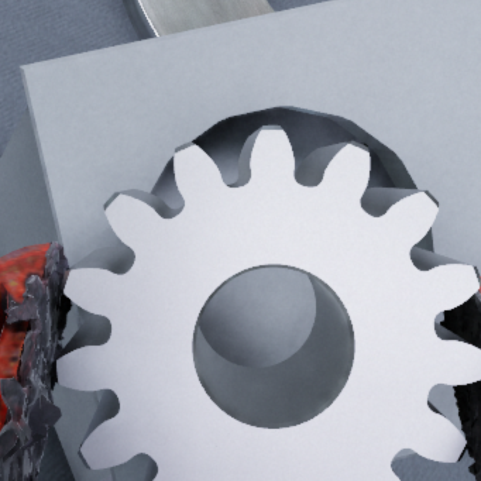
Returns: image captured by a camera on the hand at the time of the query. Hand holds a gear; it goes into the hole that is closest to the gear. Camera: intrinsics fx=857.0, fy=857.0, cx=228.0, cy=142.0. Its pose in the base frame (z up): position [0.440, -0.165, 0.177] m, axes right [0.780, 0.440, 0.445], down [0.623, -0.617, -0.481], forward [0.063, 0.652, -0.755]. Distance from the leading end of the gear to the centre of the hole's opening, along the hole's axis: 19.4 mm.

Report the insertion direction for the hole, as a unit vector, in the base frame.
[0.00, 0.64, -0.77]

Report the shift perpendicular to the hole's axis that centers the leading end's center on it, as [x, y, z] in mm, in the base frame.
[3.1, 4.6, 3.9]

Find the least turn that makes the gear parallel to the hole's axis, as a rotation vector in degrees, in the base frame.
[2, 3, 2]

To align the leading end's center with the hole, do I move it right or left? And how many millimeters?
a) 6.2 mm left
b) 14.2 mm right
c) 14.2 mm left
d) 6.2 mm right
d

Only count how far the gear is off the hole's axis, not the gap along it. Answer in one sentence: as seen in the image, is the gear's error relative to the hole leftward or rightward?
Its error is leftward.

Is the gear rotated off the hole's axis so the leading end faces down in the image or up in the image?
Down

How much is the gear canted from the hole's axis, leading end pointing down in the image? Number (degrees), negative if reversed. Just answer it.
+4

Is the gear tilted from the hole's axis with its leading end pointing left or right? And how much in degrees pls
Right, 1°

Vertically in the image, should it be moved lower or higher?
Higher

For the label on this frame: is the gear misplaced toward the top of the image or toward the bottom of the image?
Bottom

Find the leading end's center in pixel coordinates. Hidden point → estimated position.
(256, 306)

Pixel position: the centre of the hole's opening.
(285, 258)

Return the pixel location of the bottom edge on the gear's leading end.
(256, 478)

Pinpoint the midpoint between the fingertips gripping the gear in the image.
(260, 308)

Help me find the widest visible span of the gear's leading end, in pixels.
339 px

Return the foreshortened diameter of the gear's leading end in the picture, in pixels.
334 px

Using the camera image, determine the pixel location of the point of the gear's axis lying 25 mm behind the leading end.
(273, 345)

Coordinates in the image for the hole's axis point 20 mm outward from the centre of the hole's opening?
(305, 284)

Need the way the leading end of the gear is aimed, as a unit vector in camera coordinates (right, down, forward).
[-0.04, 0.04, 1.00]

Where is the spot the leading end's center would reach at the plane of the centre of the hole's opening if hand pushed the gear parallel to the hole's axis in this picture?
(244, 277)

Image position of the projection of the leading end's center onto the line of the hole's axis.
(305, 283)
